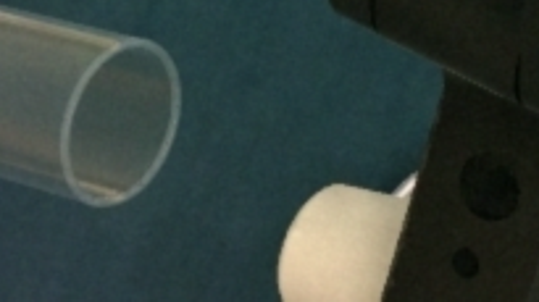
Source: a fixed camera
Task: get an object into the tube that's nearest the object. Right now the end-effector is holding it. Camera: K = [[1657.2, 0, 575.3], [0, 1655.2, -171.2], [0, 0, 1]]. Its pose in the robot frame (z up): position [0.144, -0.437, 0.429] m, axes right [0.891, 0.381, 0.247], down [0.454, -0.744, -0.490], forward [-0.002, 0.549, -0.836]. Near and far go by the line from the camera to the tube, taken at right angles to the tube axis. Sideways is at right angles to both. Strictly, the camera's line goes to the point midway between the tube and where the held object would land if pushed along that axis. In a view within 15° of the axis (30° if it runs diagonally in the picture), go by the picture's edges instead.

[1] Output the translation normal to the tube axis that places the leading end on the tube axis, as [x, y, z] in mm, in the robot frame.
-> [-2.7, 6.3, 4.4]

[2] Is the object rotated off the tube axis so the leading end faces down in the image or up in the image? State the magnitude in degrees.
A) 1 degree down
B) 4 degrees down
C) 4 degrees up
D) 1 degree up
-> C

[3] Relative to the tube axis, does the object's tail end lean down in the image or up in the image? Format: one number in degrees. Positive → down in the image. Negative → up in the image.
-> 4

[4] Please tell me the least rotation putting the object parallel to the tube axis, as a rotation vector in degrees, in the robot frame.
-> [-2, -3, 3]

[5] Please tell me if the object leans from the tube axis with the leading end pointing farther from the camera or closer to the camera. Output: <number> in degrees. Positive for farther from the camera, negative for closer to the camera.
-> -2

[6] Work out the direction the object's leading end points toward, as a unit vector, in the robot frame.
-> [-0.88, 0.06, -0.48]

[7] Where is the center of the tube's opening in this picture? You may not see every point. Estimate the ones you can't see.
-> [126, 123]

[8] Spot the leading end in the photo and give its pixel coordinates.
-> [315, 246]

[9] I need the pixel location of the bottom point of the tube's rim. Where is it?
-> [101, 198]

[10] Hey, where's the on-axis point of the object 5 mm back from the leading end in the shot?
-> [350, 259]

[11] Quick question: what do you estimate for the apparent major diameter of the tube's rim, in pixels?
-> 155

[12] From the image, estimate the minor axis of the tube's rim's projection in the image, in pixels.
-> 96

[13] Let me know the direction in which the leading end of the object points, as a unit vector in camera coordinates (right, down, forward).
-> [-0.88, -0.20, 0.43]

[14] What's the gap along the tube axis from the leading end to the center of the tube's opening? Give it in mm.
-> 29.8 mm

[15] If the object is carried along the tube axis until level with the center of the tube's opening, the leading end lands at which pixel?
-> [118, 188]

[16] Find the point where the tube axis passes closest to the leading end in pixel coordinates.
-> [324, 176]

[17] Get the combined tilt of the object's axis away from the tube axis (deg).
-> 4
